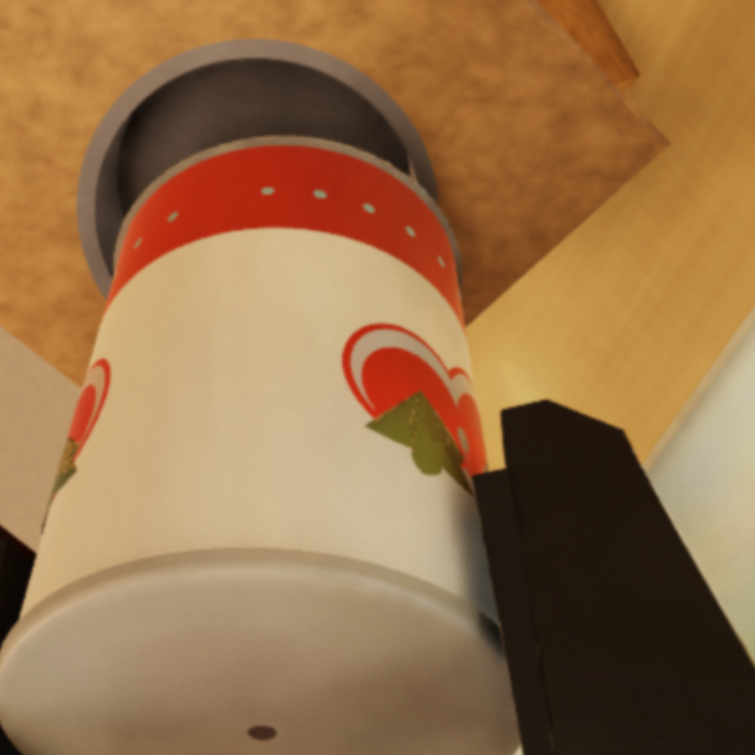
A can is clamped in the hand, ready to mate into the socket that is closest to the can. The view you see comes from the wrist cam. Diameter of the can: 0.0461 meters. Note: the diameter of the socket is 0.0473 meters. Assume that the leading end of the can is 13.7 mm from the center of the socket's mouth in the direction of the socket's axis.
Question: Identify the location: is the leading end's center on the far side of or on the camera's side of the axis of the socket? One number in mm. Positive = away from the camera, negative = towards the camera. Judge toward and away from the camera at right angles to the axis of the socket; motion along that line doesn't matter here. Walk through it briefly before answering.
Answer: Leading end at (287, 282), socket at (258, 221)
Gap along the axis ≈ 13.7 mm
Pushed straight in, it lands at (290, 245)
Its miss has a component of 21.1 px away from the camera
Scale that way ≈ 6.42 px/mm
Offset = 21.1 / 6.42 = 3.3 mm
Final answer: 3.3

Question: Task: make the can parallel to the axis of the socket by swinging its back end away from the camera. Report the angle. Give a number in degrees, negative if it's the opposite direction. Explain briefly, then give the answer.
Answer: Leading end at (287, 282)
50 mm back along its center line: (267, 629)
If it were straight, that would be at (273, 513)
The difference has a component of 132.9 px away from the camera
At about 9.09 px/mm, that's 132.9 / 9.09 = 14.6 mm
Its back end leans asin(14.6 / 50) = 17° that way, so its leading end points towards the camera
Final answer: -17

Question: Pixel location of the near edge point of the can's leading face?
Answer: (307, 136)

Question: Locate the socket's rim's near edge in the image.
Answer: (274, 59)

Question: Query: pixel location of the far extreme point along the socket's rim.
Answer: (243, 365)

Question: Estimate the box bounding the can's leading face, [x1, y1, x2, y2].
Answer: [114, 135, 461, 401]

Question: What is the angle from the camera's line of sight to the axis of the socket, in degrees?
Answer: 20°

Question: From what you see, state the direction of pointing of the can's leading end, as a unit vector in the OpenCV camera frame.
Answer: [0.02, -0.62, 0.79]

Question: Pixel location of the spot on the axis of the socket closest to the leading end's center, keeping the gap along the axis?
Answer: (252, 256)
